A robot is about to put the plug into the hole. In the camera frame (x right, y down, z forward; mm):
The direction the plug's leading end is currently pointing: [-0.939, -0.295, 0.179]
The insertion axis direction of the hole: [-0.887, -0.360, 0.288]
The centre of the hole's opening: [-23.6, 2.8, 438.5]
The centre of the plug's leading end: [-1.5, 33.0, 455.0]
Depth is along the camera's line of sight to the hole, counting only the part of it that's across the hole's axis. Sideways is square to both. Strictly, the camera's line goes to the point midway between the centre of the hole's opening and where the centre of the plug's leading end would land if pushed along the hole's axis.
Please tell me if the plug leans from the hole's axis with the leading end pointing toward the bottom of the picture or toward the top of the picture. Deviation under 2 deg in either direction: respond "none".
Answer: down
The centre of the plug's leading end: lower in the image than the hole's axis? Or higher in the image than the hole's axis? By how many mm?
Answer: lower, 18 mm
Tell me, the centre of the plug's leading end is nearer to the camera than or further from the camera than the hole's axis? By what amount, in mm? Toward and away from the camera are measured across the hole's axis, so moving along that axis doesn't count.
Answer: further, 26 mm
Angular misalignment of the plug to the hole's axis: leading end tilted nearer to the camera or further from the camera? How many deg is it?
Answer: nearer, 6 deg
